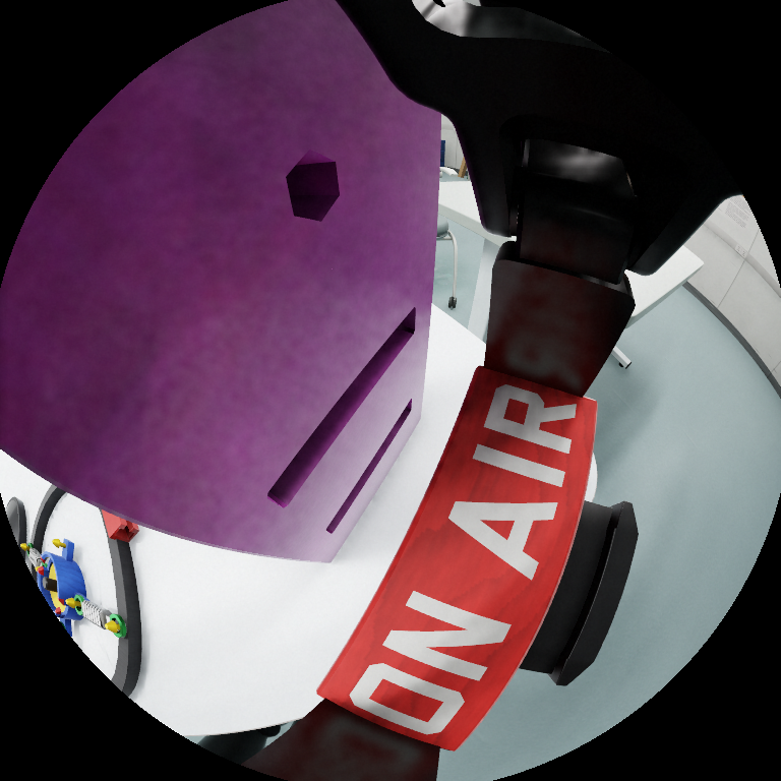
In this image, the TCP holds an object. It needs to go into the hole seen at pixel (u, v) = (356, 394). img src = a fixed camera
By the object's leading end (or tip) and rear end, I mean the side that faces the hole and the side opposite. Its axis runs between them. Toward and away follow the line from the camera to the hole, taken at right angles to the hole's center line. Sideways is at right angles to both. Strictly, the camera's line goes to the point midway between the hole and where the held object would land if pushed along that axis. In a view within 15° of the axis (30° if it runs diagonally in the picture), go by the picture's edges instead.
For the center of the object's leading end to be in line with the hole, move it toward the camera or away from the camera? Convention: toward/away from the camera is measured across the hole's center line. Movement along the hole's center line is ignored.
Away

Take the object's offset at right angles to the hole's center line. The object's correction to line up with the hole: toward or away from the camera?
Away

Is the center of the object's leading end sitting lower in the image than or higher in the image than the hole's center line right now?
Lower

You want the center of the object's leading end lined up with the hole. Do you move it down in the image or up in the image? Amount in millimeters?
23 mm up

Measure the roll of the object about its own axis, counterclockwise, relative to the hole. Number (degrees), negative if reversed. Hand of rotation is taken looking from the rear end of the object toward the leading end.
+6.9

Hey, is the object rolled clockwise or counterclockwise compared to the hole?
Counterclockwise

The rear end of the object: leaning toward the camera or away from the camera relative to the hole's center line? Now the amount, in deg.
5.7° toward

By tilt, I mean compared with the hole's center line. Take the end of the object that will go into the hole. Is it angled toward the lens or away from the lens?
Away from the lens

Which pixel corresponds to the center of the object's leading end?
[409, 535]

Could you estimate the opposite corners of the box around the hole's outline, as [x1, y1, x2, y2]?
[264, 305, 415, 509]

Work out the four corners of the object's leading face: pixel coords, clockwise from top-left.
[477, 360], [474, 391], [335, 674], [310, 695]

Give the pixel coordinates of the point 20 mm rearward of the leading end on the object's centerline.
[510, 573]

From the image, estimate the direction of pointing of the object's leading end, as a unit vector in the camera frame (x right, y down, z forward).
[-0.88, -0.28, 0.38]

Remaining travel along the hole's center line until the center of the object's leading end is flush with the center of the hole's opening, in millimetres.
31 mm

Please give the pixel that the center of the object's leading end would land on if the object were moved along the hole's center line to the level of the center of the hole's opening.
[280, 456]

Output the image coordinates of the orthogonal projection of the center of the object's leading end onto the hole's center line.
[459, 442]

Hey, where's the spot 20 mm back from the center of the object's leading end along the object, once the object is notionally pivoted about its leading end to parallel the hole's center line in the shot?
[504, 578]
